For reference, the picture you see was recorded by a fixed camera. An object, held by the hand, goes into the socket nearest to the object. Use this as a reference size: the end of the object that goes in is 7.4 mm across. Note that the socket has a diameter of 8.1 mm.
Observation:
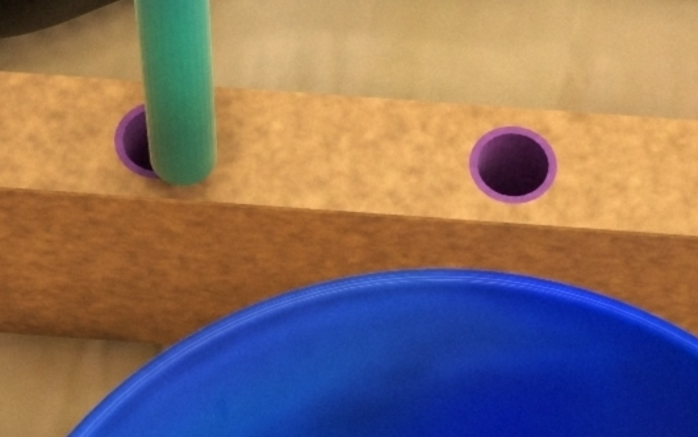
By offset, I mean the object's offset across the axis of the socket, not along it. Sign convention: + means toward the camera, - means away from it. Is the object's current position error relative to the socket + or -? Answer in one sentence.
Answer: The error is +.

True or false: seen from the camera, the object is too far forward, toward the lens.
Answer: True

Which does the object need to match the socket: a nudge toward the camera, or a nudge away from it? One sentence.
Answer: It needs a nudge away from the camera.

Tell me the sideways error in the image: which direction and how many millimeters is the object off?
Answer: Right, 2.6 mm

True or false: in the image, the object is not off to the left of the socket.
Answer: True
